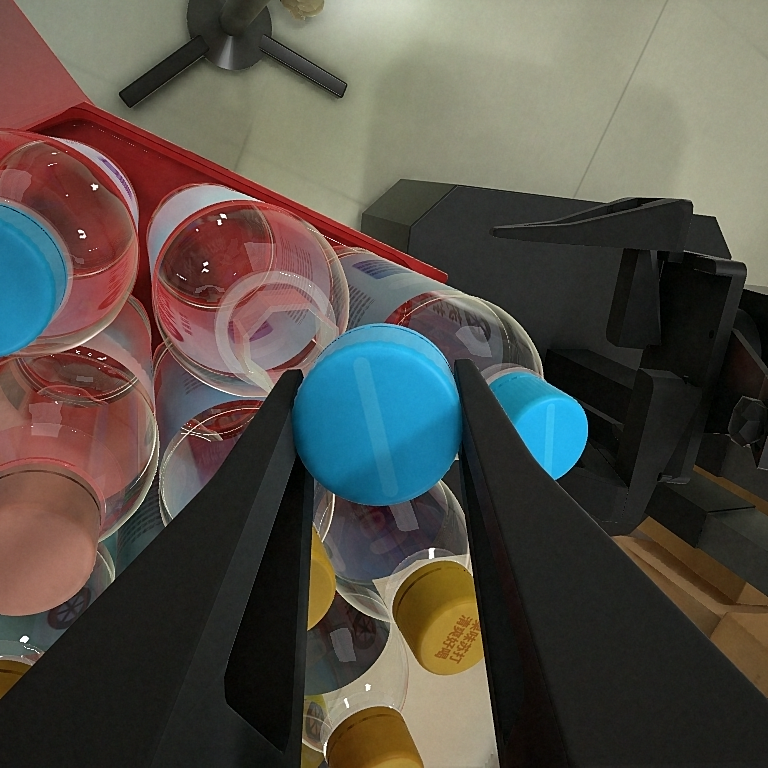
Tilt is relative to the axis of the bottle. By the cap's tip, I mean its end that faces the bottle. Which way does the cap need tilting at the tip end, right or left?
Left
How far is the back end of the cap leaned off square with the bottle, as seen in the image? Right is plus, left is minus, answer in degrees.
-22°
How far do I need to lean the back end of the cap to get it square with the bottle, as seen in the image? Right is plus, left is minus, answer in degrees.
22°
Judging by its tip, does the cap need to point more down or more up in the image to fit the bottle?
up
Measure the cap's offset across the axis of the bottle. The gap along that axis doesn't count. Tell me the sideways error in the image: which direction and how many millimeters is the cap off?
Right, 11 mm
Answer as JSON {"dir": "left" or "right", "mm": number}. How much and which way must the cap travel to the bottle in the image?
{"dir": "left", "mm": 11}
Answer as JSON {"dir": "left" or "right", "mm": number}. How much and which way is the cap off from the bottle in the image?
{"dir": "right", "mm": 11}
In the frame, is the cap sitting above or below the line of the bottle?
Below
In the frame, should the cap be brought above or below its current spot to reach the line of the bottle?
Above
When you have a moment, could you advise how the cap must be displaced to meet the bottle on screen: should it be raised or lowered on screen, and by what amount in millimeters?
Raised, 2 mm
